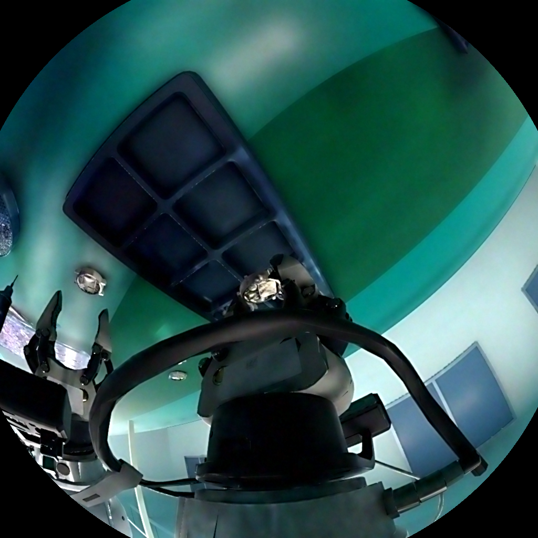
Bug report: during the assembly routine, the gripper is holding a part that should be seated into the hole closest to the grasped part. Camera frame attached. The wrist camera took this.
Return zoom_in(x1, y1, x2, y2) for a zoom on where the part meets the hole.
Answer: zoom_in(140, 180, 310, 350)
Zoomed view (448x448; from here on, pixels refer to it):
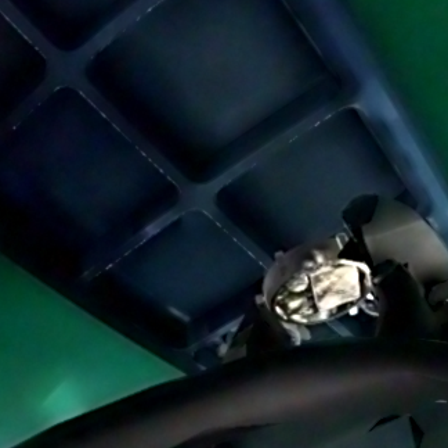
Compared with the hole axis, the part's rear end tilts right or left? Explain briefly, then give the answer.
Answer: Leading end at (314, 271)
10 mm back along its center line: (323, 295)
If it were straight, that would be at (321, 293)
The difference has a component of 1.0 px right
At about 3.06 px/mm, that's 1.0 / 3.06 = 0.3 mm
Its rear end leans asin(0.3 / 10) = 2° that way, so its leading end points left
=> Right
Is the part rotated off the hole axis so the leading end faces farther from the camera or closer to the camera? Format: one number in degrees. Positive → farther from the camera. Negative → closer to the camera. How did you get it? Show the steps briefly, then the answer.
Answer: If it were straight, the part would be seen about 48° from end-on
It's seen about 56° from end-on
Its rear end leans 56 - 48 = 8° farther from the camera, so its leading end points closer to the camera
=> -8
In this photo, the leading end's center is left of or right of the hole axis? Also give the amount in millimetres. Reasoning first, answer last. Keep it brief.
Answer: Leading end at (314, 271), hole at (322, 202)
Gap along the axis ≈ 33.8 mm
Pushed straight in, it lands at (295, 208)
Its miss has a component of 27.9 px left
Scale that way ≈ 2.61 px/mm
Offset = 27.9 / 2.61 = 10.7 mm
=> Left, 10.7 mm
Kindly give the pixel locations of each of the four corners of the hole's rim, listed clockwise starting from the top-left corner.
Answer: (207, 197), (354, 100), (423, 207), (297, 282)
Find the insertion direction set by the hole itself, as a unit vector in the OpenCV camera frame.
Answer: [-0.25, -0.66, 0.71]
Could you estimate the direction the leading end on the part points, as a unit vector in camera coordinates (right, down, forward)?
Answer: [-0.31, -0.74, 0.60]
